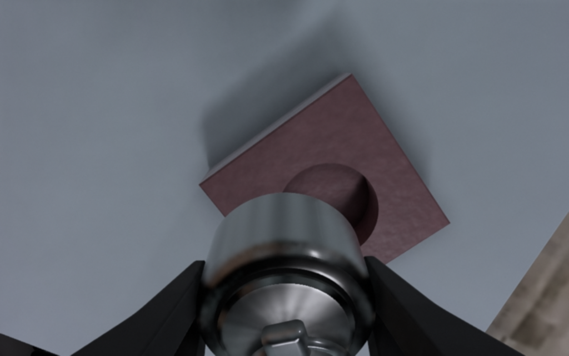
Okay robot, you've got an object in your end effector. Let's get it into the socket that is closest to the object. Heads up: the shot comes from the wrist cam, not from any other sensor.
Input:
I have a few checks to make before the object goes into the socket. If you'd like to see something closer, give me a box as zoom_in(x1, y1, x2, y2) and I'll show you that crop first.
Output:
zoom_in(130, 26, 460, 356)
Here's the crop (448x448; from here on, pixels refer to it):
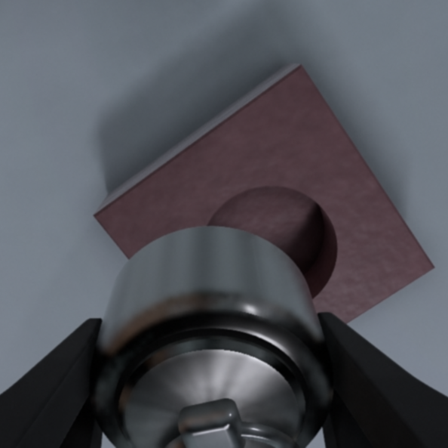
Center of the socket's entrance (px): (269, 252)
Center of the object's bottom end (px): (210, 315)
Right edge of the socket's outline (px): (337, 240)
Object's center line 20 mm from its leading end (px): (211, 379)
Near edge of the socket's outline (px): (258, 186)
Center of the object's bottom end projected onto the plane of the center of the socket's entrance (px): (208, 230)
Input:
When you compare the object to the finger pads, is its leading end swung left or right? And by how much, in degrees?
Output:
0°
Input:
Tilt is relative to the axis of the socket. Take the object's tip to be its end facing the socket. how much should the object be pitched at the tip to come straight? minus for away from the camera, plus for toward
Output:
-9°
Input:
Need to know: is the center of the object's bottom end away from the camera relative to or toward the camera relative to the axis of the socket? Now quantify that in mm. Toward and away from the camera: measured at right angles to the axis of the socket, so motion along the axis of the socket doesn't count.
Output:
11.2 mm toward
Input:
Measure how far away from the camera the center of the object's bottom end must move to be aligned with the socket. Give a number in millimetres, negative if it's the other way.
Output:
11.2
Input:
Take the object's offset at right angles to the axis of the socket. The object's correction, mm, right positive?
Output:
18.2 mm
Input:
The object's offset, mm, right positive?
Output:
-18.2 mm
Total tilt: 10°
